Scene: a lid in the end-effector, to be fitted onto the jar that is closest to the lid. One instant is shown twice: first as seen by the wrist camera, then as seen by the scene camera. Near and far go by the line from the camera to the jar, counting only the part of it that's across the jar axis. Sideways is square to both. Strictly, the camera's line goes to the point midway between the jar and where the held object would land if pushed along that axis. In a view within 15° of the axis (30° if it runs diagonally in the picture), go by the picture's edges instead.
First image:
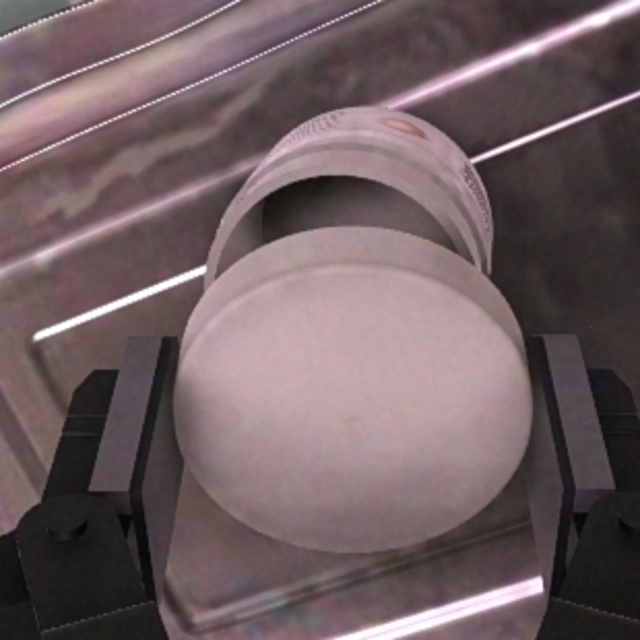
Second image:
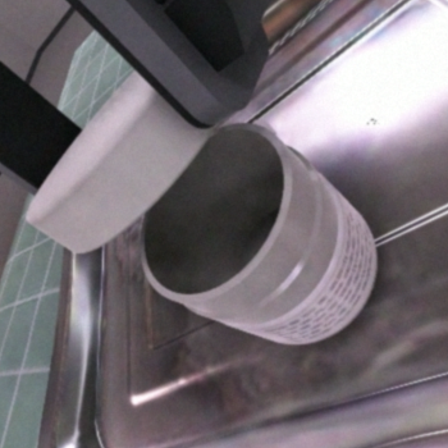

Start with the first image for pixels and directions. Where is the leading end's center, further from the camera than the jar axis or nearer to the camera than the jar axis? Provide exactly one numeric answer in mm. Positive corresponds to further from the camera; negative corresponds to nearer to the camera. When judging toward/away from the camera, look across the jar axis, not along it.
5
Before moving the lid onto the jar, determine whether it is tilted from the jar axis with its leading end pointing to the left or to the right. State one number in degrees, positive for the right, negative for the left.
-10
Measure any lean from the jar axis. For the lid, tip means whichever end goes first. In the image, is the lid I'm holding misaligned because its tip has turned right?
No
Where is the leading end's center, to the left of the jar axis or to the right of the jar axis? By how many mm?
Right, 6 mm
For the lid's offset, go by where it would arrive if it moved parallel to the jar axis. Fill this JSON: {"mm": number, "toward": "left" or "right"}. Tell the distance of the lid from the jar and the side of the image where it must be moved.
{"mm": 6, "toward": "left"}
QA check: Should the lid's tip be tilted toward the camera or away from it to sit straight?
The tip should be tilted 11° away from the camera.
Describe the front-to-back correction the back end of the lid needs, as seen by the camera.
Leaning toward the camera
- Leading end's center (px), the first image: (353,377)
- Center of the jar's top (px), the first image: (340,302)
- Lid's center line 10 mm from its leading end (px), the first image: (353,417)
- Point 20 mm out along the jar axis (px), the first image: (323,345)
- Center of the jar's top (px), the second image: (203,205)
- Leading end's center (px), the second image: (145,153)
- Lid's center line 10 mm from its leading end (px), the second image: (110,122)
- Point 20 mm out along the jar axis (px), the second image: (140,165)
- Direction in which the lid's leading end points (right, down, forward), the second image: [0.70, 0.59, 0.40]
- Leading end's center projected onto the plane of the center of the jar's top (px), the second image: (195,186)
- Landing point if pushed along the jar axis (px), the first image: (365,339)
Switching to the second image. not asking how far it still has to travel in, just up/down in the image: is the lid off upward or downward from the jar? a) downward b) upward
b
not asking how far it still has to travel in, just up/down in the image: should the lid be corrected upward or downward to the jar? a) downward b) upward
a
